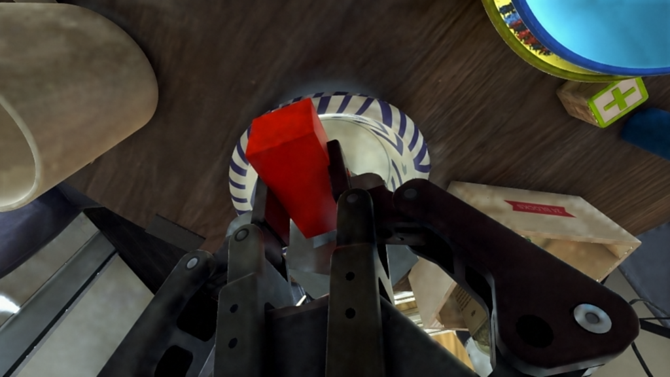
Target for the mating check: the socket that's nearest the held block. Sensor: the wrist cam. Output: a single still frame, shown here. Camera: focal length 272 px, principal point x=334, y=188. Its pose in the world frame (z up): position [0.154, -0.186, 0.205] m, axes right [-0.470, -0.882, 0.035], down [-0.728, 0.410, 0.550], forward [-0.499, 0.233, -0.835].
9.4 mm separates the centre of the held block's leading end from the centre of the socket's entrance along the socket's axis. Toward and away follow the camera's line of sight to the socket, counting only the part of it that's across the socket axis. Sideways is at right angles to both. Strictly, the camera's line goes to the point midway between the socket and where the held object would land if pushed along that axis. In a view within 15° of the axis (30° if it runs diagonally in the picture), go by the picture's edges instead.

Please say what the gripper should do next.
Swing the held block's back end 4° left and 13° away from the camera, pivoting on its leading end. Shift the held block 1.8 mm away from the camera. Then push it straight in.
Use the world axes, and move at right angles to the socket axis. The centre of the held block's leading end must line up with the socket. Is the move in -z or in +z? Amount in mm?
1.7 mm -z
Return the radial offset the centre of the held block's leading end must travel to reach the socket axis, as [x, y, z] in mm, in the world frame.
[0.0, 0.4, -1.7]
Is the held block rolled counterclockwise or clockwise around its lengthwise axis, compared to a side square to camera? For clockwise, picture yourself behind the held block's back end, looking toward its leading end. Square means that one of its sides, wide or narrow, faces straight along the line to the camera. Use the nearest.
clockwise
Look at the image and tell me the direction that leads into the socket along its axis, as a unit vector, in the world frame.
[-1.00, 0.00, 0.00]
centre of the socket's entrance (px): x=336, y=220
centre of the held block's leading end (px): x=328, y=211
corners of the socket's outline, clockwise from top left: x=314, y=214, x=356, y=196, x=362, y=228, x=312, y=248
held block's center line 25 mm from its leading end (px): x=311, y=181
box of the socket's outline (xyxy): [312, 196, 362, 248]
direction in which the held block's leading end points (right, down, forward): [0.33, 0.67, 0.67]
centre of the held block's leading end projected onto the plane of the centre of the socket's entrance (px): x=336, y=222
